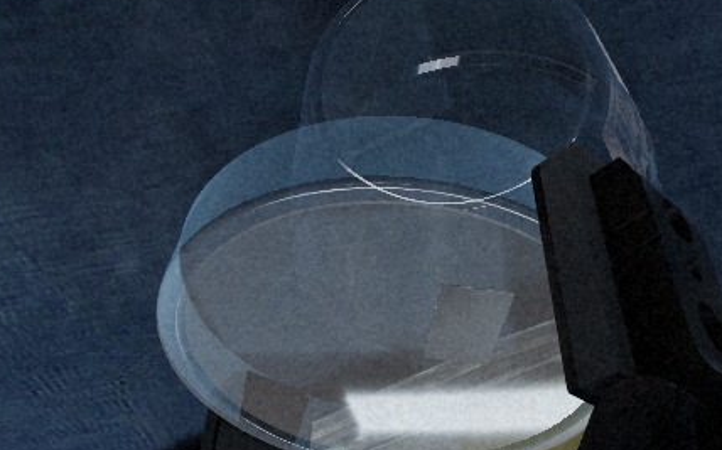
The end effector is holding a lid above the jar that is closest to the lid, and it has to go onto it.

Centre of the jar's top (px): (480, 257)
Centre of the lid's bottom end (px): (401, 297)
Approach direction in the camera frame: [-0.05, -0.65, 0.76]
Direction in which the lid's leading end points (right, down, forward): [0.05, -0.68, 0.73]
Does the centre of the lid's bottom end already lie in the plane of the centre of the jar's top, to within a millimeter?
No
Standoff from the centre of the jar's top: 15 mm
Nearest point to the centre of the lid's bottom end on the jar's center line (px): (490, 310)
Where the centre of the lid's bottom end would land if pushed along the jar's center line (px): (399, 244)
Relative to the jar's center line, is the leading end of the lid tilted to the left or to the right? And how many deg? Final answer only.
Right, 6°
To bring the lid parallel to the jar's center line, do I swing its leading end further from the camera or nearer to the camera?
Further
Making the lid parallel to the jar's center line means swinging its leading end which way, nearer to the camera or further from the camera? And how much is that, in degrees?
Further, 2°
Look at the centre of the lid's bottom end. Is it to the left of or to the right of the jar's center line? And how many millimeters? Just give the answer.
Left, 17 mm
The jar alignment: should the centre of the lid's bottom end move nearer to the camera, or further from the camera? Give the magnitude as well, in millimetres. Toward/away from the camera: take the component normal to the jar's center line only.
Further, 6 mm
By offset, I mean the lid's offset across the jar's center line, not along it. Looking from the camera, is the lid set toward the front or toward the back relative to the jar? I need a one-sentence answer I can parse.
It is set toward the front.
